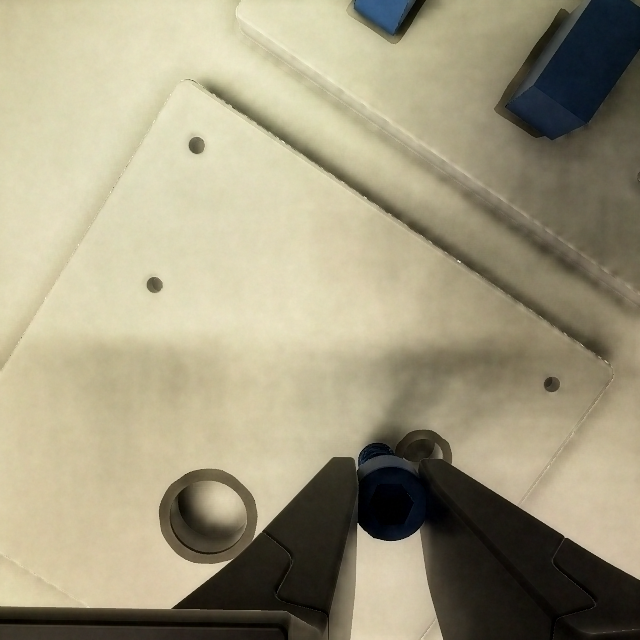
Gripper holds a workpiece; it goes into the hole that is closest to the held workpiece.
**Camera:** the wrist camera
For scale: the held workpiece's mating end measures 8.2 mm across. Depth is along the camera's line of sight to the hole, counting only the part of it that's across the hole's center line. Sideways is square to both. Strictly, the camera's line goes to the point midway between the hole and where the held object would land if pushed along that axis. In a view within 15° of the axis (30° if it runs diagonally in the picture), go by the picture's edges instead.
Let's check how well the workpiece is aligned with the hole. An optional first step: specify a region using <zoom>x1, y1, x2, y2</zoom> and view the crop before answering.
<zoom>240, 360, 460, 580</zoom>
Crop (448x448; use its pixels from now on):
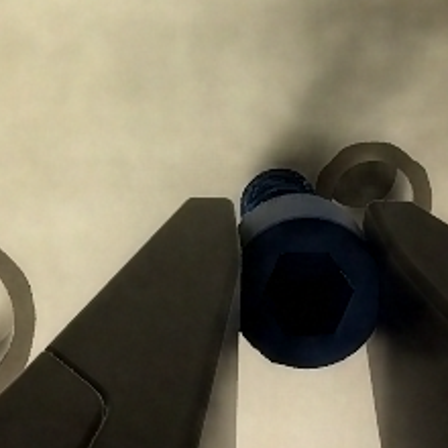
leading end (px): (278, 205)
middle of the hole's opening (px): (373, 200)
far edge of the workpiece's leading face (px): (292, 242)
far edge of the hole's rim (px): (387, 237)
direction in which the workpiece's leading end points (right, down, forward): [0.01, -0.02, 1.00]
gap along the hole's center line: 0.0023 m
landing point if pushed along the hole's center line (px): (276, 198)
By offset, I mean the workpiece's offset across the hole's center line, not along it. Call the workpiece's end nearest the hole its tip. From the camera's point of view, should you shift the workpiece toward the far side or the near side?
The far side
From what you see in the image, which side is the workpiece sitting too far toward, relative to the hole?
The left
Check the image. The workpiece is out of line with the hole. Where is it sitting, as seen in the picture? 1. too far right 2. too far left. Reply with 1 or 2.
2
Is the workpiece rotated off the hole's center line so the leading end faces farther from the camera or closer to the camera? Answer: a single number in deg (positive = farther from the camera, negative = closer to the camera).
5
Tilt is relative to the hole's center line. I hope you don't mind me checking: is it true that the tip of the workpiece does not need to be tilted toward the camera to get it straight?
No
